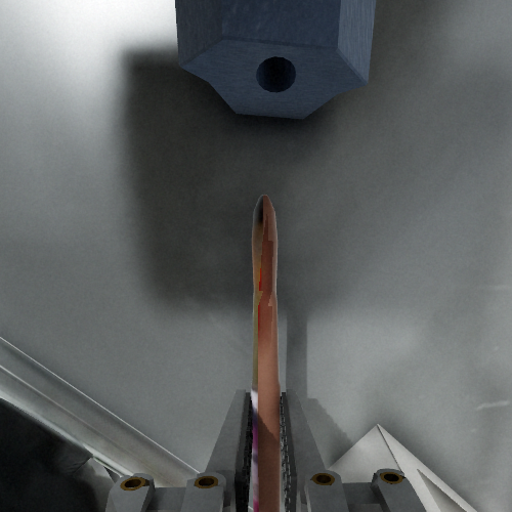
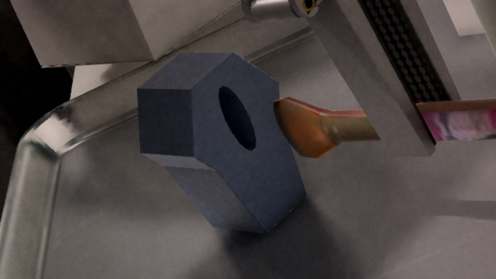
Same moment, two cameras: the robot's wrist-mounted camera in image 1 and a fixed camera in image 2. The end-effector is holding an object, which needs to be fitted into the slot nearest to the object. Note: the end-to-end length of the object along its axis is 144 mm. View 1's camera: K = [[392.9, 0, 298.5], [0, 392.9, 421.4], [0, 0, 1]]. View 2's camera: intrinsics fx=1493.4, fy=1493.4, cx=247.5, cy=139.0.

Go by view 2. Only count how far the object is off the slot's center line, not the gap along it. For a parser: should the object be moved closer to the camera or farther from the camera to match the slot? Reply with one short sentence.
It should be moved farther from the camera.

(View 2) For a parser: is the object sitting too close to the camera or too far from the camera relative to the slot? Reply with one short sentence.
It is too close to the camera.

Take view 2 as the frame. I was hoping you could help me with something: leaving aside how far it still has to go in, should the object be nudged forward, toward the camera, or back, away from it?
back

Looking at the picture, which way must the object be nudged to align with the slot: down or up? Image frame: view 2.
Up

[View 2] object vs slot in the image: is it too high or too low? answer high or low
low

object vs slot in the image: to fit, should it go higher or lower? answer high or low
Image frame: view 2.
high

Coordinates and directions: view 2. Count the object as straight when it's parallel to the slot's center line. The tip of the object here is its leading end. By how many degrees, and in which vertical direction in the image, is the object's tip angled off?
4° down

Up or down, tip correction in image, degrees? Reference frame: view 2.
Up 4°

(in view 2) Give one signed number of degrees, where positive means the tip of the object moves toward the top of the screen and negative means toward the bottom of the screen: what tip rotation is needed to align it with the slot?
4
